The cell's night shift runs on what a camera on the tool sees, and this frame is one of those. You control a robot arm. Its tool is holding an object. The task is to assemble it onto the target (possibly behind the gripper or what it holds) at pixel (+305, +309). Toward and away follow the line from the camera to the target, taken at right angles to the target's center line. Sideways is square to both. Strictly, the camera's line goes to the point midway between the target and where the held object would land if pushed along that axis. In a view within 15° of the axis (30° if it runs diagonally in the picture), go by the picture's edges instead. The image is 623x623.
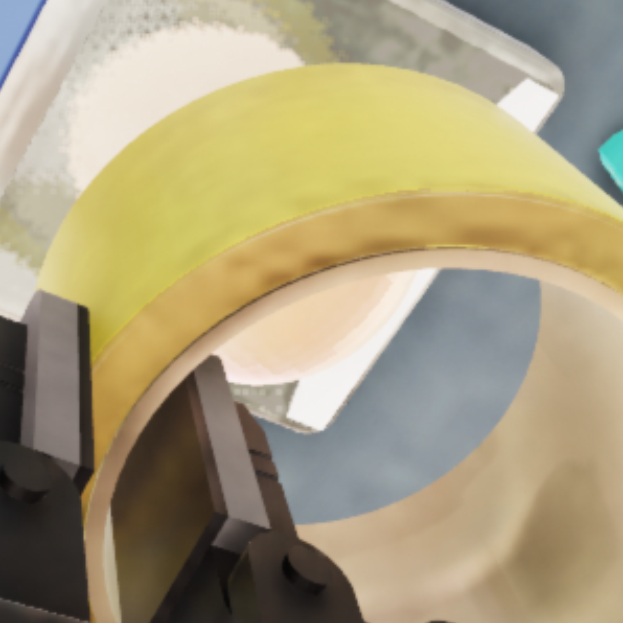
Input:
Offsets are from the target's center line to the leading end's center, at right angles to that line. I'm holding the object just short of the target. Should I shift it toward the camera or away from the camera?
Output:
I should shift it toward the camera.

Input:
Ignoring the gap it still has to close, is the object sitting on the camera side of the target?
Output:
No

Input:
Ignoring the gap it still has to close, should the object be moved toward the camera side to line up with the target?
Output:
Yes
